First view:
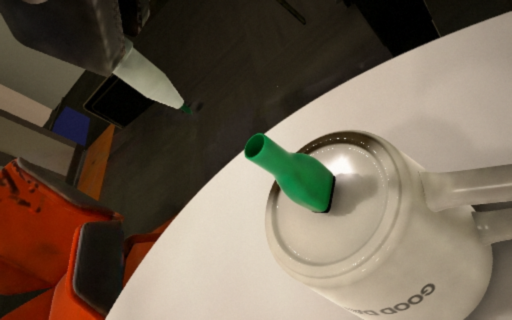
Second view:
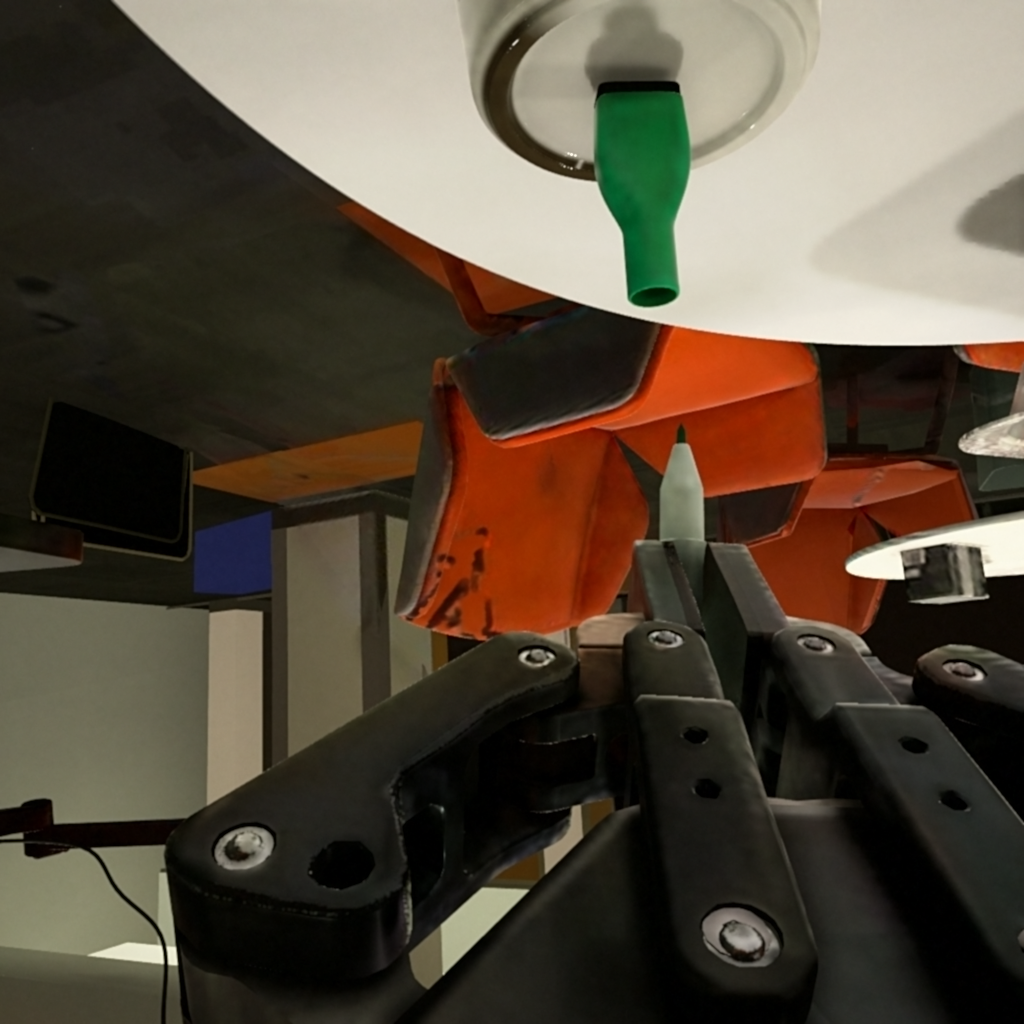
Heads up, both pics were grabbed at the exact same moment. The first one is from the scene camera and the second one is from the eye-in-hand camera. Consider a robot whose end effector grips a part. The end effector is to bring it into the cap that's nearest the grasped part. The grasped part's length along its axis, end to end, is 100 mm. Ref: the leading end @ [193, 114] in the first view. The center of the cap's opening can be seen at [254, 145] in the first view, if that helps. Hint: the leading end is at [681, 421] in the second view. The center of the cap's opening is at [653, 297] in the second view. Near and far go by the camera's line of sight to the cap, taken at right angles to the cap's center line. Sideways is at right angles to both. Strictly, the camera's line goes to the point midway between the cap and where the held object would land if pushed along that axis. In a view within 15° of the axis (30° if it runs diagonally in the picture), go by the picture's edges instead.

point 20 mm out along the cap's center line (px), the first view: [212, 117]
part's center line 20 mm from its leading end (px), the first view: [137, 71]
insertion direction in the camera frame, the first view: [0.67, 0.43, 0.61]
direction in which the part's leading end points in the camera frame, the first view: [0.64, 0.50, 0.58]
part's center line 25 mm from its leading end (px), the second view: [681, 544]
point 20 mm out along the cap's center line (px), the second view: [661, 389]
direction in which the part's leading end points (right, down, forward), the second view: [0.03, -0.98, 0.21]
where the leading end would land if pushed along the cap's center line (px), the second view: [670, 295]
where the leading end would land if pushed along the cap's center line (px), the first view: [253, 153]
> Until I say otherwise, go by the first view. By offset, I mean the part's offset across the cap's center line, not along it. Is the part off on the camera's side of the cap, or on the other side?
the camera's side
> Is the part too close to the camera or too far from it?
Too close
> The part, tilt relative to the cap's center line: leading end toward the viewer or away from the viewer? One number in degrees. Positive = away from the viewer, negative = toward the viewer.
-2
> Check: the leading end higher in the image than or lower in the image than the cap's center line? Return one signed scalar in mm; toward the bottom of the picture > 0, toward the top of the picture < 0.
3
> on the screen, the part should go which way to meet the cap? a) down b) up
b
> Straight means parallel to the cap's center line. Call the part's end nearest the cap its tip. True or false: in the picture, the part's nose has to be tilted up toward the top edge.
True
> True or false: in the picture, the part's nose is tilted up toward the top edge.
False
